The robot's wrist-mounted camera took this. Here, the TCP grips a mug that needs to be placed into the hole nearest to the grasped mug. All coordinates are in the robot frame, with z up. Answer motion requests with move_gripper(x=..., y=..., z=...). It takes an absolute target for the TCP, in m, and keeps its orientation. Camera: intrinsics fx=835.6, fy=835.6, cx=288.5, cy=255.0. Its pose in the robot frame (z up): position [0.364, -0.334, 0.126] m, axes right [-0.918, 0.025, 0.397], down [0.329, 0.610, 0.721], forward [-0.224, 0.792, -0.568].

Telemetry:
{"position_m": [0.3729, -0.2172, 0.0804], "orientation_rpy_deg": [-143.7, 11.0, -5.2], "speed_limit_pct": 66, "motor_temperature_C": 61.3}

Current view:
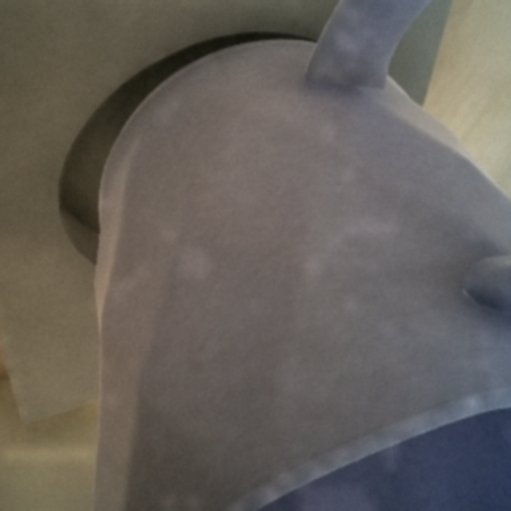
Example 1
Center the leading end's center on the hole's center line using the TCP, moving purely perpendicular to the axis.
move_gripper(x=0.3790, y=-0.2157, z=0.0804)
